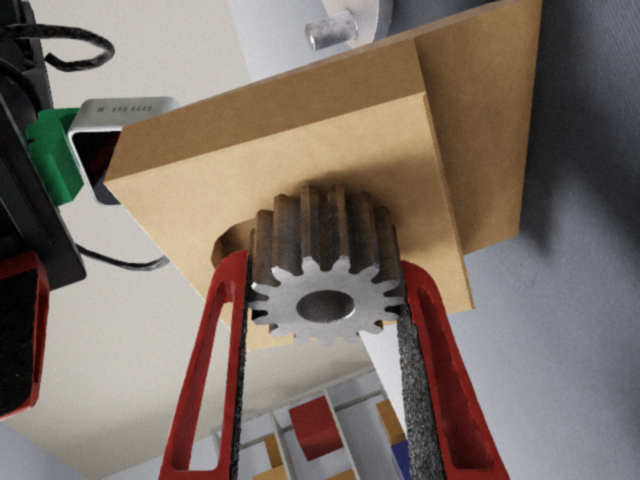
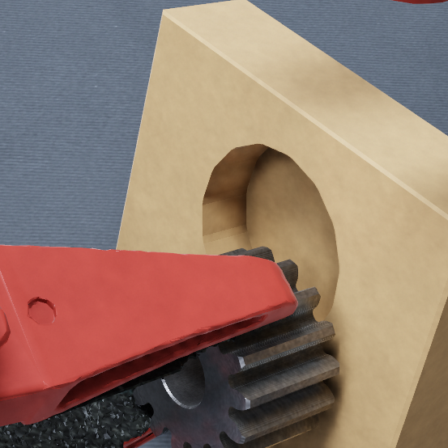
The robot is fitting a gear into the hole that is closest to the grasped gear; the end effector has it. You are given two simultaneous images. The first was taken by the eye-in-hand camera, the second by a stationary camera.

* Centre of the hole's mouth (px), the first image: (281, 262)
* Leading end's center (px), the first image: (322, 234)
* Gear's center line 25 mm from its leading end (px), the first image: (326, 305)
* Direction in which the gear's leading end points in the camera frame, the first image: [-0.03, -0.76, 0.65]
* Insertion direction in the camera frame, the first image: [-0.01, -0.75, 0.66]
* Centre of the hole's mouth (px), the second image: (266, 243)
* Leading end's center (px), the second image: (274, 339)
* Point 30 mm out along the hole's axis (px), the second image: (157, 275)
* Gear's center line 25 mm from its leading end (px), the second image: (182, 371)
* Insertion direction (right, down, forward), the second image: [0.73, -0.20, 0.66]
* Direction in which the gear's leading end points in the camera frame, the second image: [0.74, -0.20, 0.64]
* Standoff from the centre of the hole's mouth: 2.4 mm
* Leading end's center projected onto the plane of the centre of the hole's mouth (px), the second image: (282, 336)
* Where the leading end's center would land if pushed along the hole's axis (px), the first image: (322, 228)

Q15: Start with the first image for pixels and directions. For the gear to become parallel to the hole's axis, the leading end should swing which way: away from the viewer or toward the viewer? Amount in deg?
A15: Away, 0.5 deg

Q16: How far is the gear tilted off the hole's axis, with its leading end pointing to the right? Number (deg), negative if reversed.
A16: -1.1

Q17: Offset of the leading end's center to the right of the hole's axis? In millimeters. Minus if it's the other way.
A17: 12.5

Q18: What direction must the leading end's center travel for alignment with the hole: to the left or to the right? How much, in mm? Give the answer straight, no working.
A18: Left, 12.5 mm

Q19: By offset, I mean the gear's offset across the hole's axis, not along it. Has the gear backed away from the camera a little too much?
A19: No

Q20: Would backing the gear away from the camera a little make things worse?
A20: No

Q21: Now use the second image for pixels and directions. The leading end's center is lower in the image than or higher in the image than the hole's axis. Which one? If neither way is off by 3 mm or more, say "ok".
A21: Lower

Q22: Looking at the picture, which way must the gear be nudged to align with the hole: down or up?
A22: Up
